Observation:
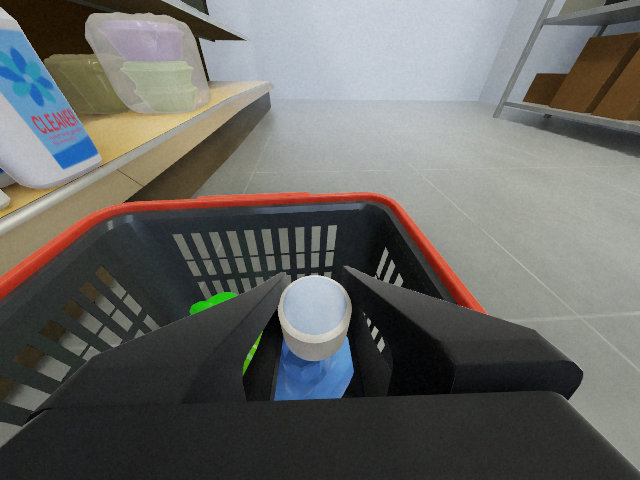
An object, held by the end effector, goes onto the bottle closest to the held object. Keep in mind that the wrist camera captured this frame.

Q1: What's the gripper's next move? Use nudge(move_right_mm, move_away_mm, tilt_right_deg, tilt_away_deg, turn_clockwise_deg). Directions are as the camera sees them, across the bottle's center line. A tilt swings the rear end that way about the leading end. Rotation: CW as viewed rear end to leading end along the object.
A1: nudge(-6.7, -1.3, 0, 3, 0)
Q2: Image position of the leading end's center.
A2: [315, 326]
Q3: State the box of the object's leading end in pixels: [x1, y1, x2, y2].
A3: [283, 299, 346, 361]
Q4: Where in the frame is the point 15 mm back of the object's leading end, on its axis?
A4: [314, 310]
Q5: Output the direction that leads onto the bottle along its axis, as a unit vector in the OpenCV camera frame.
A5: [-0.01, 0.77, 0.64]
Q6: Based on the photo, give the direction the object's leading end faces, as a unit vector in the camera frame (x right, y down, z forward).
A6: [-0.01, 0.73, 0.68]
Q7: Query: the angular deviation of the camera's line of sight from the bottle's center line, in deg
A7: 24.0
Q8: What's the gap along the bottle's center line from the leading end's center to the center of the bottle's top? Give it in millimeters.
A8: 13.9 mm
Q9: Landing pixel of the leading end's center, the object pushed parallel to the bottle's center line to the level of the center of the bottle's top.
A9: [315, 340]
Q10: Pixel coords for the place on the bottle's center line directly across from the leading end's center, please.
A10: [300, 330]
